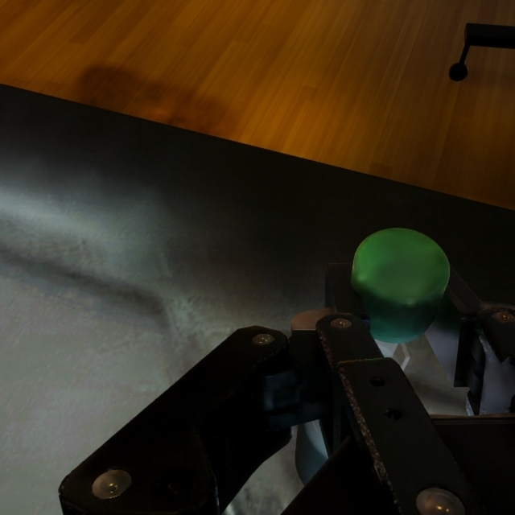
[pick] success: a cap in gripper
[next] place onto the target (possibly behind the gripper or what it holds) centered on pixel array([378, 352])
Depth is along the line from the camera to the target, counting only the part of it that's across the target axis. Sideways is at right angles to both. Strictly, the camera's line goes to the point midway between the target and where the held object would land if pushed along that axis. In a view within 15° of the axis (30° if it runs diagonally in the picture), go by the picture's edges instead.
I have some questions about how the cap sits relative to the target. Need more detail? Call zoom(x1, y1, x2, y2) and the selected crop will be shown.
zoom(270, 200, 490, 420)
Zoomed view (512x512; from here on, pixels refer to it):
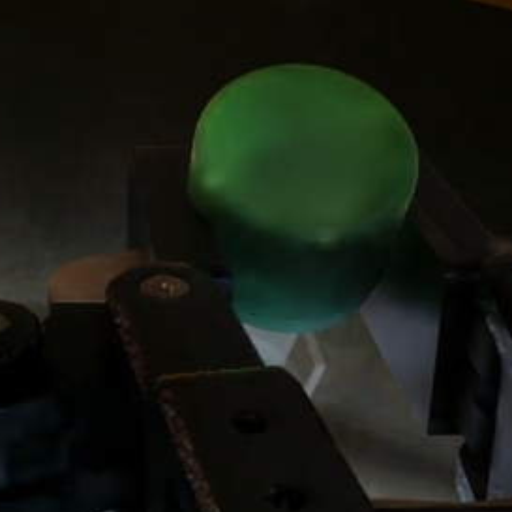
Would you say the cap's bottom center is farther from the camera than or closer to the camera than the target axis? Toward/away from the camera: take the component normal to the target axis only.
Farther
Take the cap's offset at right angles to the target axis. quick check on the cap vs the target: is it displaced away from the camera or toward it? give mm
away from the camera, 3 mm
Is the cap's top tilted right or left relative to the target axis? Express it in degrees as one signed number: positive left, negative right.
3
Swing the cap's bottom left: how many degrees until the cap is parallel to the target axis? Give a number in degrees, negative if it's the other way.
3
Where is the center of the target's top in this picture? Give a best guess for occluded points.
(252, 355)
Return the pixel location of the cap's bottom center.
(279, 247)
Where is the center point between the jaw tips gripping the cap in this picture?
(264, 211)
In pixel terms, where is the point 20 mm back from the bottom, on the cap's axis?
(303, 158)
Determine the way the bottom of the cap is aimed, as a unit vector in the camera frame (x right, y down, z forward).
[0.07, 0.59, 0.81]
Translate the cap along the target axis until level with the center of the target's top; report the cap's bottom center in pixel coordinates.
(247, 332)
